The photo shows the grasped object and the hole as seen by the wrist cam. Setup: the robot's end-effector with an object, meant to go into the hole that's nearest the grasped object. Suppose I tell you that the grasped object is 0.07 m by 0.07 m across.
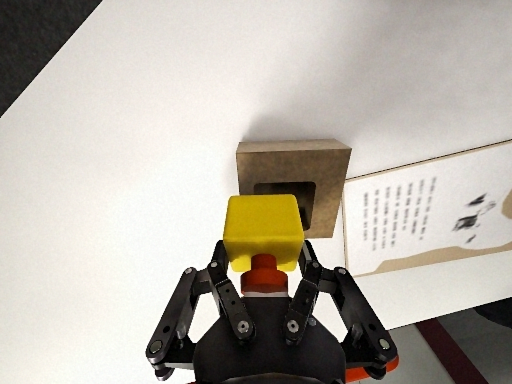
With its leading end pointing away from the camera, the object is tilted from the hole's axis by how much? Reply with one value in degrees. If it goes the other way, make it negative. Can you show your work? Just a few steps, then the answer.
If it were straight, the object would be seen about 36° from end-on
It's seen about 51° from end-on
Its tail end leans 51 - 36 = 15° away from the camera, so its leading end points towards the camera
=> -15
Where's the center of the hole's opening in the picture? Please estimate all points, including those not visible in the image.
[283, 208]
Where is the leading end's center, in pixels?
[262, 213]
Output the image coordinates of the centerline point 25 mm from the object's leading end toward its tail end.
[262, 232]
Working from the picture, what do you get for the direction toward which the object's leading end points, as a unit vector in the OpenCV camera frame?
[0.00, -0.70, 0.71]
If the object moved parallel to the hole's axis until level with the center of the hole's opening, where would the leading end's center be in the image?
[262, 209]
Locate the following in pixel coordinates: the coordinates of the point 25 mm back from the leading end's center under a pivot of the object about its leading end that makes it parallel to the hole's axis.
[263, 227]
